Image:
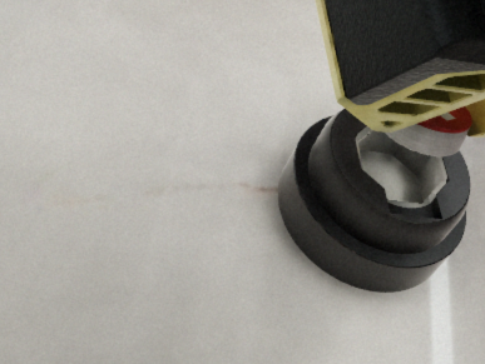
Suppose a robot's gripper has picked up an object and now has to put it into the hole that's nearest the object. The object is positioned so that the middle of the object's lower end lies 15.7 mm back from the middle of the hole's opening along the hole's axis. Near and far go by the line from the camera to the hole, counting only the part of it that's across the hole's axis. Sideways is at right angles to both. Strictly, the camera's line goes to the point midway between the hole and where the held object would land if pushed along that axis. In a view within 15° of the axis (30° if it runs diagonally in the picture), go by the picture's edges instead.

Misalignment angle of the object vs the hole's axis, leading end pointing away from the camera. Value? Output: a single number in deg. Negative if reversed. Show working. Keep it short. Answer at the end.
If it were straight, the object would be seen about 51° from end-on
It's seen about 63° from end-on
Its upper end leans 63 - 51 = 12° away from the camera, so its leading end points towards the camera
So: -12
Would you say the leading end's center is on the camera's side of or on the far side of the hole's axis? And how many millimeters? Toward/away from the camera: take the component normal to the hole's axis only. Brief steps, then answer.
Leading end at (418, 131), hole at (404, 163)
Gap along the axis ≈ 15.7 mm
Pushed straight in, it lands at (391, 169)
Its miss has a component of 11.9 px towards the camera
Scale that way ≈ 2.58 px/mm
Offset = 11.9 / 2.58 = 4.6 mm
So: 4.6 mm to the camera's side
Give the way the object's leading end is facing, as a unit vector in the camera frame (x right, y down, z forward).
[-0.33, 0.83, 0.46]
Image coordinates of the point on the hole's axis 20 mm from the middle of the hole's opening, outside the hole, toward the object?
(439, 114)
